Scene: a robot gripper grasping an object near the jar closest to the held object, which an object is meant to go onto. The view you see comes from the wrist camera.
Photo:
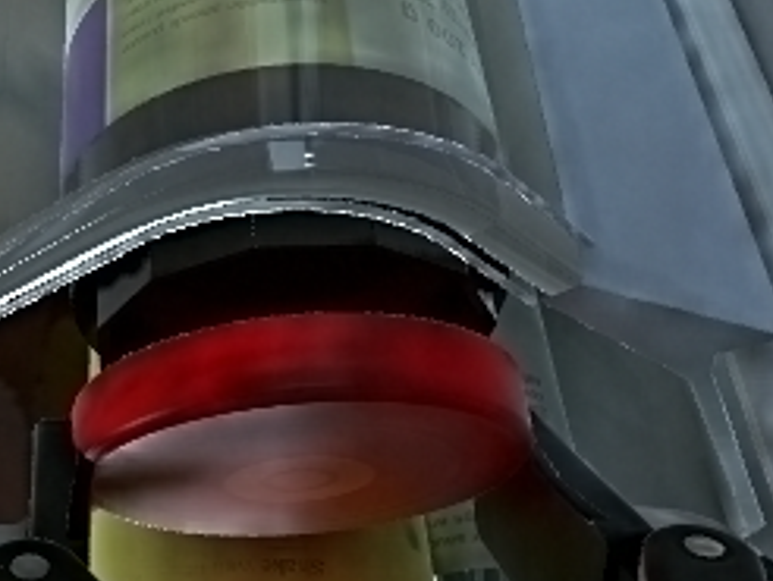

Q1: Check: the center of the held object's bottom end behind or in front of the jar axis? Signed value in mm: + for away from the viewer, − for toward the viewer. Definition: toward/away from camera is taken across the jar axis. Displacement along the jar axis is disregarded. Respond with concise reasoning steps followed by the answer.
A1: Leading end at (290, 407), jar at (290, 352)
Gap along the axis ≈ 6.5 mm
Pushed straight on, it lands at (286, 367)
Its miss has a component of 14.4 px away from the viewer
Scale that way ≈ 3.03 px/mm
Offset = 14.4 / 3.03 = 4.8 mm
Answer: 4.8

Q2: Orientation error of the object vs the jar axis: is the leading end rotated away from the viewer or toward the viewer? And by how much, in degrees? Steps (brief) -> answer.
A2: If it were straight, the object would be seen about 66° from end-on
It's seen about 69° from end-on
Its back end leans 69 - 66 = 3° away from the viewer, so its leading end points toward the viewer
Answer: Toward, 3°

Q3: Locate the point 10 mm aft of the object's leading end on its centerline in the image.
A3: (298, 473)

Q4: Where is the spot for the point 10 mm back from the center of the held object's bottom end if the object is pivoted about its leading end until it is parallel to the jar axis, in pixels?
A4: (297, 472)

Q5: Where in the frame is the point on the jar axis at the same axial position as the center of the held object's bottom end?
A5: (294, 393)
